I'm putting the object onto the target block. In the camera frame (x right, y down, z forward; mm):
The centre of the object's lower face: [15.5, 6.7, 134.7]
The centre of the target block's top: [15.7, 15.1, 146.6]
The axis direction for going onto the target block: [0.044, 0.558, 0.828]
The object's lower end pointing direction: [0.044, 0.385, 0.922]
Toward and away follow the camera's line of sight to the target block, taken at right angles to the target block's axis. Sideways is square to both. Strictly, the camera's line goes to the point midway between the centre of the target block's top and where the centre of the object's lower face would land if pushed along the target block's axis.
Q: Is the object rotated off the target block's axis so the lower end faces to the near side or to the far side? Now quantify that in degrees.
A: far side, 11°
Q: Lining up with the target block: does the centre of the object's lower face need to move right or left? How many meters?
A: left, 0.0003 m
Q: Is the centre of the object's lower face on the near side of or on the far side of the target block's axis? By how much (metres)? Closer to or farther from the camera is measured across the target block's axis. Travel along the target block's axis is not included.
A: far side, 0.0004 m
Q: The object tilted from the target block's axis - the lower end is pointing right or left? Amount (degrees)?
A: left, 2°
